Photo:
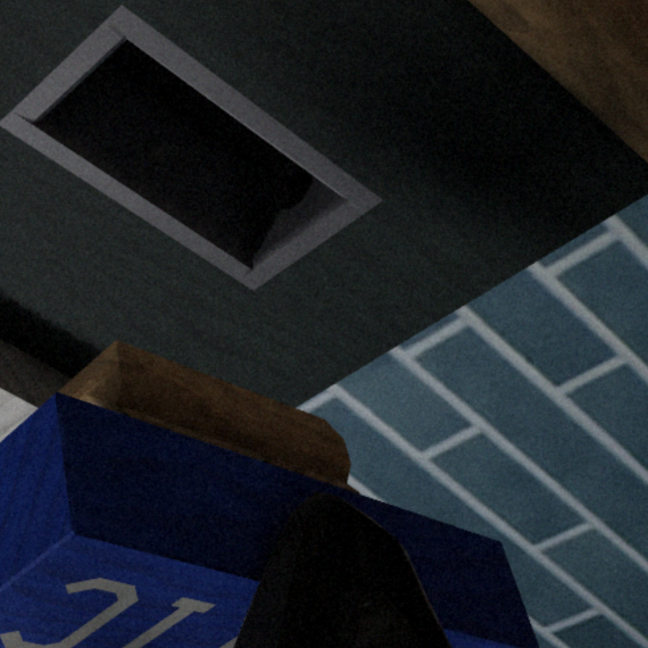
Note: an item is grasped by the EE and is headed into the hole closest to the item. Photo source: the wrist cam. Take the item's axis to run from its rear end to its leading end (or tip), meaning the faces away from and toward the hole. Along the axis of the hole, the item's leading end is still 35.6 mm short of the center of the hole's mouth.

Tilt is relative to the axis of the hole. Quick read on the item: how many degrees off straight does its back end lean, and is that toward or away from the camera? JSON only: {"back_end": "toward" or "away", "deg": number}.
{"back_end": "away", "deg": 2}

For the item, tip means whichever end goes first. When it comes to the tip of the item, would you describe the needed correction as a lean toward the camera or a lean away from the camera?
Away

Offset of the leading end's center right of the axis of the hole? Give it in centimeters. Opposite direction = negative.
0.16

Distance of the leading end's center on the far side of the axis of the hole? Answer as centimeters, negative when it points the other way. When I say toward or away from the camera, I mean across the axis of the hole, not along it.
1.23

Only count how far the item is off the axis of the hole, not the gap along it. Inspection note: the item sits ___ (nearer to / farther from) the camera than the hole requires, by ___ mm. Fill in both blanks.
Farther from, 12.3 mm

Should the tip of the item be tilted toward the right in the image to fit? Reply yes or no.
yes

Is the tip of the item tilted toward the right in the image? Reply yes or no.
no
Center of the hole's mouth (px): (194, 162)
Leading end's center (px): (189, 411)
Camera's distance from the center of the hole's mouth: 18.4 cm
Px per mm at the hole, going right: 6.9
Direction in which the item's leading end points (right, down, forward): [-0.19, -0.75, 0.63]
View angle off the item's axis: 56 degrees
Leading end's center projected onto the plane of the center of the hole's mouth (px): (201, 223)
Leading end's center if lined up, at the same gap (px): (181, 352)
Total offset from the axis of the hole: 1.24 cm
